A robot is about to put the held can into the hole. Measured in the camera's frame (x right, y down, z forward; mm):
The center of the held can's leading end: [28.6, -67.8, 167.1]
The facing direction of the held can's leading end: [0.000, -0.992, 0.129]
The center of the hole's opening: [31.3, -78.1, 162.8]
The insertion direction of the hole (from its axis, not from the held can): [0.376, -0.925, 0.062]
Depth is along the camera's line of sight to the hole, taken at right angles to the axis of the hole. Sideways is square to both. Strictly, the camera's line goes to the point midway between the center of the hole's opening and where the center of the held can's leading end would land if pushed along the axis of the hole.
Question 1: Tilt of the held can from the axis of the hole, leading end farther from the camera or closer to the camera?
Farther

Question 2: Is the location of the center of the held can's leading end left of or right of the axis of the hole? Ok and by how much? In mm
Right, 1.5 mm

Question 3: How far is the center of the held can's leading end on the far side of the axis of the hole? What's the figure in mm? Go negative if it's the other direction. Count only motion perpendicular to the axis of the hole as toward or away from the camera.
5.0

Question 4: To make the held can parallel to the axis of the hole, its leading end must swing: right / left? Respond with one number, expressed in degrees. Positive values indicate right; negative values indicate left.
22
